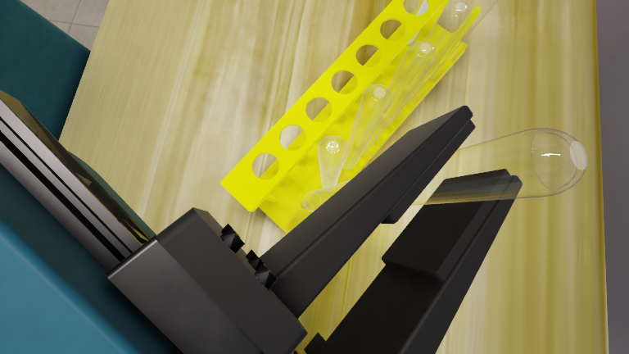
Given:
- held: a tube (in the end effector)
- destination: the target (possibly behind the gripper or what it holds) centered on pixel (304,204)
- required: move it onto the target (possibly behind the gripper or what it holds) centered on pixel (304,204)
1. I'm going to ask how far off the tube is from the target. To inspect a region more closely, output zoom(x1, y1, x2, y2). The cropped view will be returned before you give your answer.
zoom(240, 150, 340, 250)
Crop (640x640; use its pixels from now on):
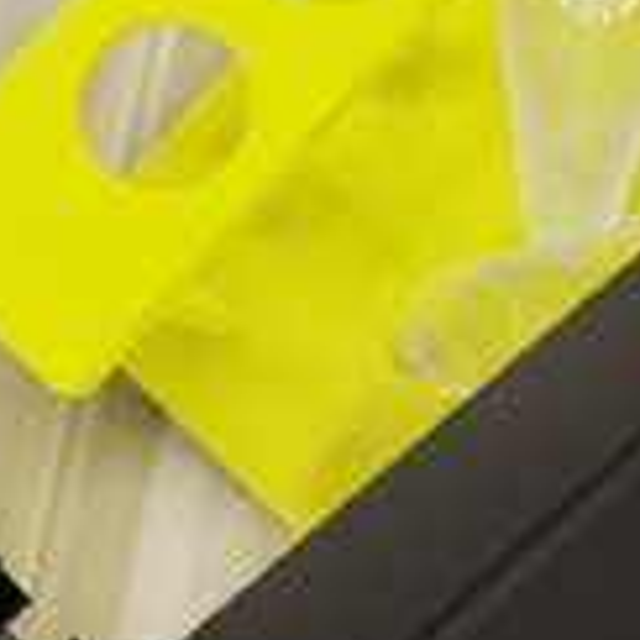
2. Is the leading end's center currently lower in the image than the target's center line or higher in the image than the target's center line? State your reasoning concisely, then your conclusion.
Leading end at (465, 330), target at (410, 347)
Gap along the axis ≈ 4.4 mm
Pushed straight on, it lands at (466, 332)
Its miss has a component of 14.1 px up in the image
Scale that way ≈ 8.31 px/mm
Offset = 14.1 / 8.31 = 1.7 mm
So: higher
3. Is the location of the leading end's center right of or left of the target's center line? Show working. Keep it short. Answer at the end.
Leading end at (465, 330), target at (410, 347)
Gap along the axis ≈ 4.4 mm
Pushed straight on, it lands at (466, 332)
Its miss has a component of 55.8 px right
Scale that way ≈ 8.27 px/mm
Offset = 55.8 / 8.27 = 6.7 mm
So: right
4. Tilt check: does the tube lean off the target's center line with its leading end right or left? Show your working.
Leading end at (465, 330)
20 mm back along its center line: (529, 319)
If it were straight, that would be at (456, 317)
The difference has a component of 72.7 px right
At about 9.44 px/mm, that's 72.7 / 9.44 = 7.7 mm
Its back end leans asin(7.7 / 20) = 23° that way, so its leading end points left
So: left
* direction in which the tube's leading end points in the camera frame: [-0.35, 0.15, 0.92]
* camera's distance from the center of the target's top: 19.1 cm
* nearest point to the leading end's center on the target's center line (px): (407, 345)
